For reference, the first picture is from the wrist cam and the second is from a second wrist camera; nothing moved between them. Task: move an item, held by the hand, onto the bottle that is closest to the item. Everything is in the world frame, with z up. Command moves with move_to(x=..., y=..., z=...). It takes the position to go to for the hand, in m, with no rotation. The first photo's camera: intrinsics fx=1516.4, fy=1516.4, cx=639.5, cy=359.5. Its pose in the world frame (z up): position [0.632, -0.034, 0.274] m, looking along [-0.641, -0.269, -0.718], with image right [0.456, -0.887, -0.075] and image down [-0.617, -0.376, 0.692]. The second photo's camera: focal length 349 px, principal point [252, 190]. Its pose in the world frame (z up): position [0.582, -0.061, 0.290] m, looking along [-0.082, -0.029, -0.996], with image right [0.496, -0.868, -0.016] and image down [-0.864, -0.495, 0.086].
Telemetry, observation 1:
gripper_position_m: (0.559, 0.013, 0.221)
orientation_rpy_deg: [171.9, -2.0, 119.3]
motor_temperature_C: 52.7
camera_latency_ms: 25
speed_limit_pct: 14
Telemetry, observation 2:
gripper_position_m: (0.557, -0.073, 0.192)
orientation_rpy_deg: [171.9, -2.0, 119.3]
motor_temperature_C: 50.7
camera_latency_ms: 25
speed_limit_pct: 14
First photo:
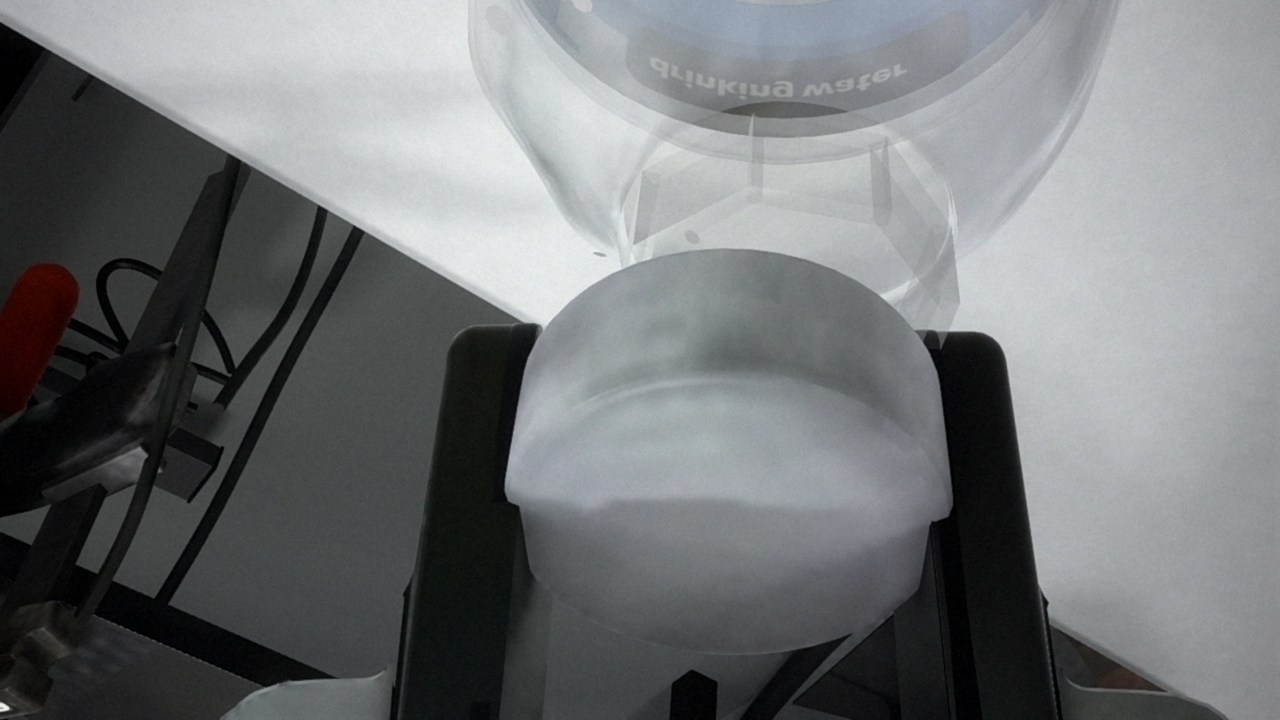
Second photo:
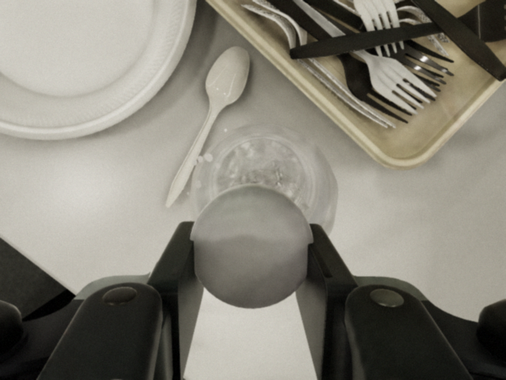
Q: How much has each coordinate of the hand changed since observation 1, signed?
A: (-0.002, -0.086, -0.029)
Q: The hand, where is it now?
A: (0.557, -0.073, 0.192)
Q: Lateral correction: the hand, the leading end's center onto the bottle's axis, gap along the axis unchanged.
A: move_to(x=0.564, y=-0.074, z=0.192)
